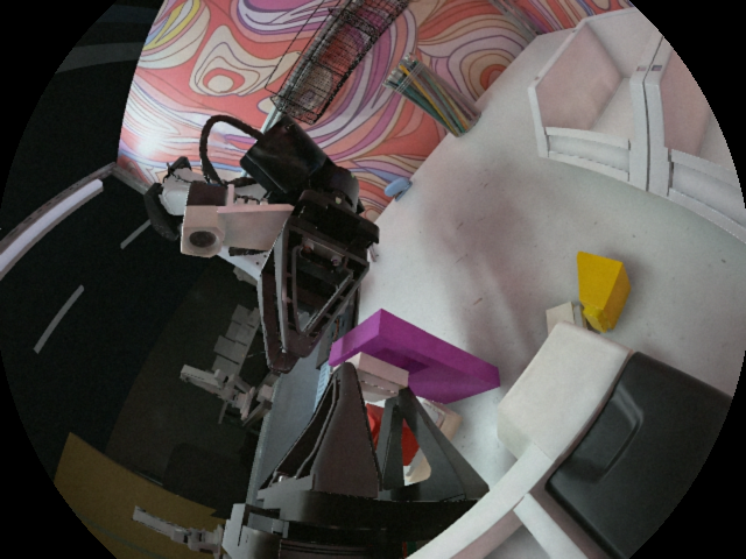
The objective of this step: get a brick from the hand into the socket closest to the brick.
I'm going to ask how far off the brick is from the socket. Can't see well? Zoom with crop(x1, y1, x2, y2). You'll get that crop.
crop(280, 270, 460, 450)
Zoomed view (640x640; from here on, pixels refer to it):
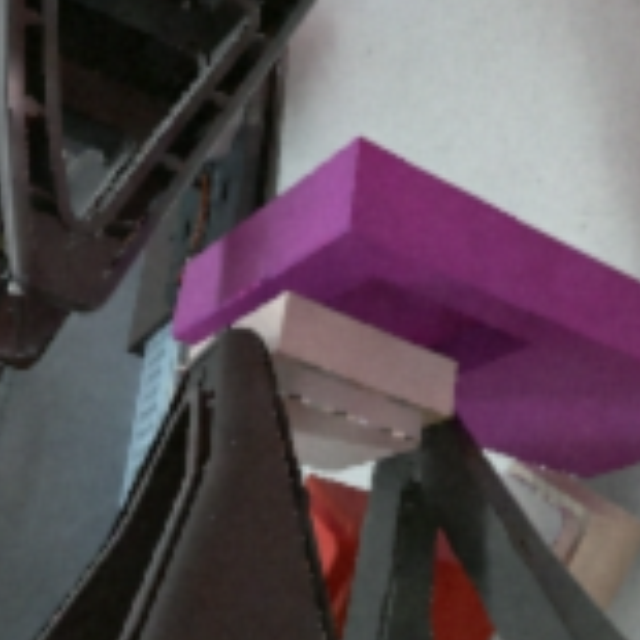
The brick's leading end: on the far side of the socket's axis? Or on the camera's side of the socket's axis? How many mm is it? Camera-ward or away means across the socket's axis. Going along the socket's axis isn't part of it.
2.1 mm to the camera's side
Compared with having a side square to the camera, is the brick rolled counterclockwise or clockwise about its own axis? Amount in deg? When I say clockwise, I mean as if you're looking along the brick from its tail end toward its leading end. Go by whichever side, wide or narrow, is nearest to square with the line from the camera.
30° clockwise
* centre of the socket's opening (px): (393, 343)
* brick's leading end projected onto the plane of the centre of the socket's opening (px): (322, 330)
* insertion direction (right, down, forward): [0.11, -0.72, 0.69]
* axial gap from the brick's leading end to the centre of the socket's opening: 4.7 mm
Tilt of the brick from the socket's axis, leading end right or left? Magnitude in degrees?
2° right
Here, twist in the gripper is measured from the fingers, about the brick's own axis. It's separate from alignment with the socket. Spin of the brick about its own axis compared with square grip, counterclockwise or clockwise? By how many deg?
1° clockwise
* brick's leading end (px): (319, 356)
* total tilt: 2°
